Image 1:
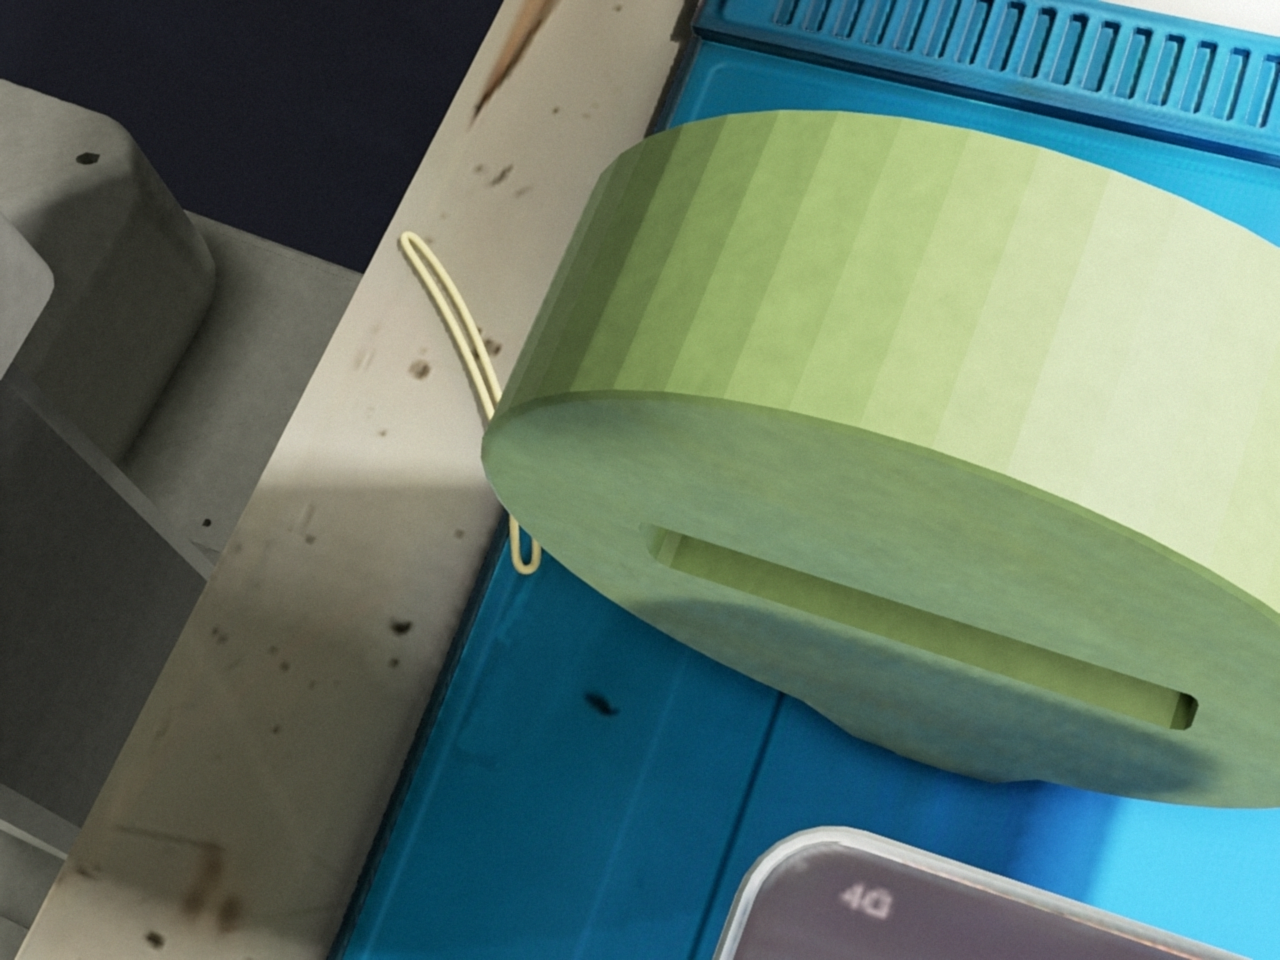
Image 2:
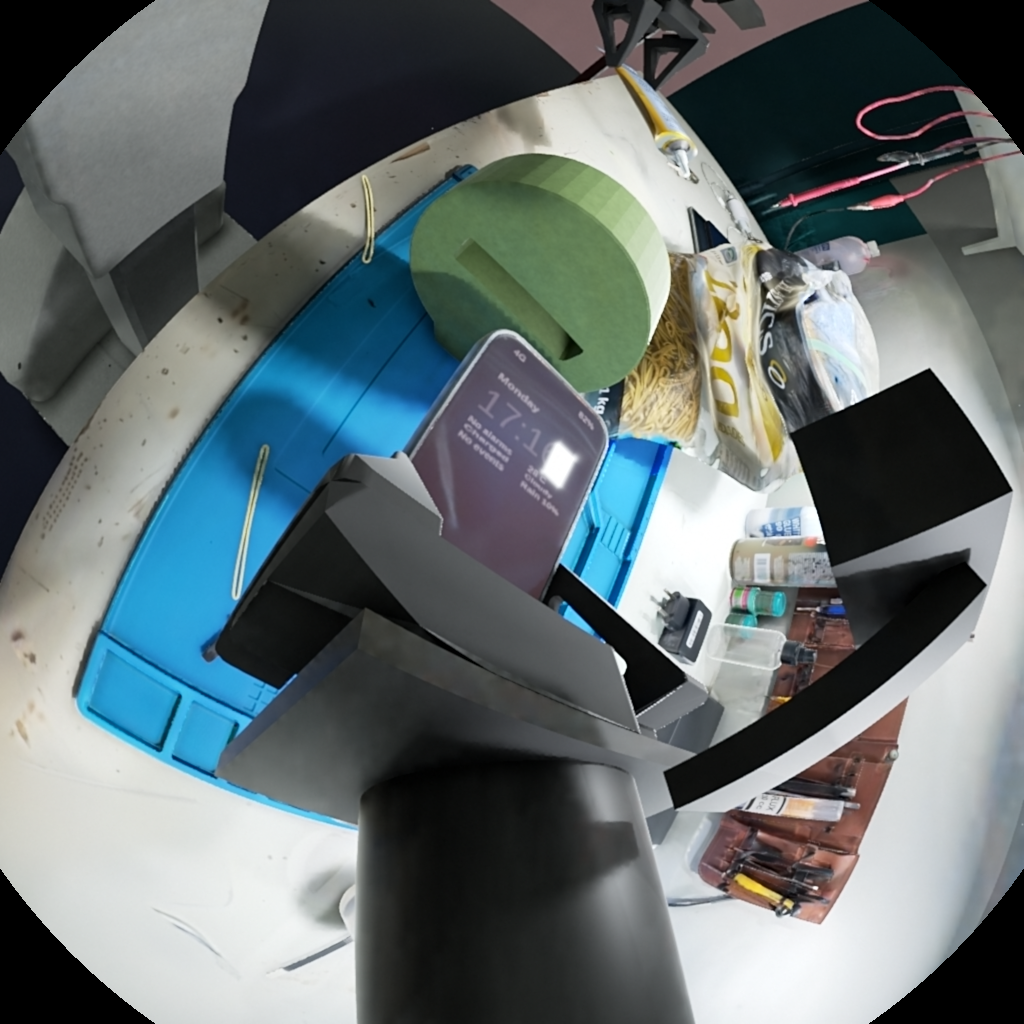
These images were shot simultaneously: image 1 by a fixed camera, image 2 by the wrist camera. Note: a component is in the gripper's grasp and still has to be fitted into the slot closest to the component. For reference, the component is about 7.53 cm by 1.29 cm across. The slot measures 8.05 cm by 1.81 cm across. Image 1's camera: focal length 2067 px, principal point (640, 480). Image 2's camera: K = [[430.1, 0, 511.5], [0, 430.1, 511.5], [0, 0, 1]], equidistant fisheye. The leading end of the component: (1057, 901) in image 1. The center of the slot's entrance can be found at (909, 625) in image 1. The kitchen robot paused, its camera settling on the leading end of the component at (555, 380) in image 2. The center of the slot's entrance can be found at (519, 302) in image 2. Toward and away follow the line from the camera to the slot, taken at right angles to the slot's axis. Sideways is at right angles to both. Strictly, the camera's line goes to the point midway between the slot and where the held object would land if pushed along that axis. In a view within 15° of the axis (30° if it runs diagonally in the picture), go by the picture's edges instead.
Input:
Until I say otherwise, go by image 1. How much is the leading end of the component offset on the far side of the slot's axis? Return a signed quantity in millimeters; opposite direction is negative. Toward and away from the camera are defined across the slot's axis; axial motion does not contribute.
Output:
-16.9

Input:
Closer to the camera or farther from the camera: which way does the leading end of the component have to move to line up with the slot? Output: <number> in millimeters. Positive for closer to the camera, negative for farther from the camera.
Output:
-16.9

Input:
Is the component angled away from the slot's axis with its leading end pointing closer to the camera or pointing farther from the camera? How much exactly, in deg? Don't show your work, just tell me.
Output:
1 degree farther

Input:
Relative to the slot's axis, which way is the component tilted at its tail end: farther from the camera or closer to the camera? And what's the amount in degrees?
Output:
1 degree closer
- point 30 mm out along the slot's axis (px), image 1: (837, 825)
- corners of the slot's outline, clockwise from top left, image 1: (634, 518), (1201, 698), (1188, 734), (652, 562)
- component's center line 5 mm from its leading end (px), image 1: (1046, 939)
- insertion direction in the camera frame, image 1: [0.36, -0.88, 0.31]
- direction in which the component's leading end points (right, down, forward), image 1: [0.35, -0.88, 0.33]
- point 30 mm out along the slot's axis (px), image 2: (490, 339)
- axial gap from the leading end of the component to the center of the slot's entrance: 32.7 mm
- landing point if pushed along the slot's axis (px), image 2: (580, 335)
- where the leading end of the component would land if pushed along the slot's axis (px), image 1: (1133, 663)

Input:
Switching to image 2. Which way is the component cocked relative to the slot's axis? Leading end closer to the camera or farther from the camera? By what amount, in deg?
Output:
1 degree farther
